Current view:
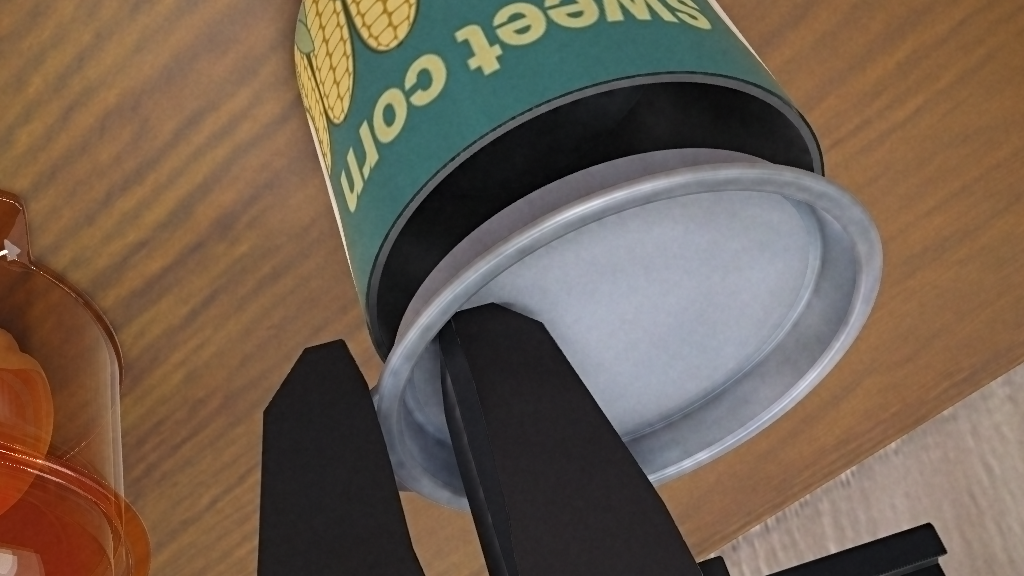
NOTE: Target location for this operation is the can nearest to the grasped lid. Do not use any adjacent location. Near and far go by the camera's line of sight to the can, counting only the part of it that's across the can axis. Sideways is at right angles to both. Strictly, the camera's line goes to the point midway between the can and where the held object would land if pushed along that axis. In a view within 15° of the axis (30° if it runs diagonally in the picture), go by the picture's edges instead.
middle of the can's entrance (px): [601, 267]
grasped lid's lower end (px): [612, 321]
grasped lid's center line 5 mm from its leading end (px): [626, 350]
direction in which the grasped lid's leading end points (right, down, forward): [-0.30, -0.73, 0.61]
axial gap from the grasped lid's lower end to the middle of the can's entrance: 0.0084 m
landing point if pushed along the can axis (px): [589, 274]
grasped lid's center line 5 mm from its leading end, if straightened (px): [626, 350]
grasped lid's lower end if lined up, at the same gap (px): [624, 312]
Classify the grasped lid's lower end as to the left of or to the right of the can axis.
left
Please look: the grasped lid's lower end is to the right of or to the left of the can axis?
left
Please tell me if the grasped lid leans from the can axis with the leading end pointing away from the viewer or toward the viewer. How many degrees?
1° toward
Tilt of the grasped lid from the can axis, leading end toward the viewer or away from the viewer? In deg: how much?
1° toward
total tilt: 1°
